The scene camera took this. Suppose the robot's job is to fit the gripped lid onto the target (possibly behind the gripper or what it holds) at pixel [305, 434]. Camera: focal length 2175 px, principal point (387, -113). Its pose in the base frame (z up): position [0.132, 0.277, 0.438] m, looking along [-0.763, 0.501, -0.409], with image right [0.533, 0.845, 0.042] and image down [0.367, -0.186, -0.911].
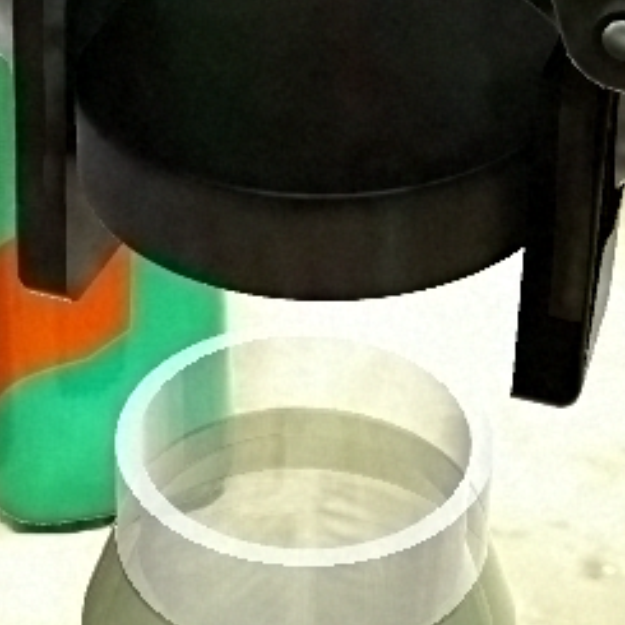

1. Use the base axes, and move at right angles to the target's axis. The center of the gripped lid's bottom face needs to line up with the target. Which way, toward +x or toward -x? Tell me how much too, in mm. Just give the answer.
+x, 1.5 mm

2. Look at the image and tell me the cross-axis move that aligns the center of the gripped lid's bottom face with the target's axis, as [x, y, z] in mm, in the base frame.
[1.5, -2.3, 0.0]

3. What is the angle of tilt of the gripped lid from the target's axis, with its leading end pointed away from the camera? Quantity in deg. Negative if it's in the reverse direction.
+1

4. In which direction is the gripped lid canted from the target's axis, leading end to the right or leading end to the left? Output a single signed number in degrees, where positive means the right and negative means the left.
+1

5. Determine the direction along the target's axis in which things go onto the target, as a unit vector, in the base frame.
[0.00, 0.00, -1.00]

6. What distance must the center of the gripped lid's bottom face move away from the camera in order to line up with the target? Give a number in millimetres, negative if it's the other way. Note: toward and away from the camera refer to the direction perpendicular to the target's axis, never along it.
-2.5

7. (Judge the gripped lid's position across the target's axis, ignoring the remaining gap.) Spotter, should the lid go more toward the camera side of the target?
Yes

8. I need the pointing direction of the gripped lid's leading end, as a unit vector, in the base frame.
[-0.01, 0.03, -1.00]

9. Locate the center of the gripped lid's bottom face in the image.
(326, 155)

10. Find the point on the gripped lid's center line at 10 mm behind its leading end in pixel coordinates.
(326, 69)

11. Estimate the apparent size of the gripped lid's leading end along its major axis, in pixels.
493 px

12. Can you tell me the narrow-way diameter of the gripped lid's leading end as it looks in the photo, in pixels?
269 px

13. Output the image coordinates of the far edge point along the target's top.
(310, 321)

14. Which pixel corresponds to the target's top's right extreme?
(496, 440)

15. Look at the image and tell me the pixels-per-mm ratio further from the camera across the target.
6.0

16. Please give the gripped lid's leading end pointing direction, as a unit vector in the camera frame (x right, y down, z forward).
[-0.02, 0.90, 0.43]

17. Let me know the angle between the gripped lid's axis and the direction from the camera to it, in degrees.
57°

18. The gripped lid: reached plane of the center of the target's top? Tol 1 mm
No

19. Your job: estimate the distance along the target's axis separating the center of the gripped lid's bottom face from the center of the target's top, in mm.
33.1 mm

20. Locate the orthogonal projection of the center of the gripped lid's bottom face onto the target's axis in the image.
(314, 167)

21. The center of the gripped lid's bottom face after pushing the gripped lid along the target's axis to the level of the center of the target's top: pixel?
(316, 420)
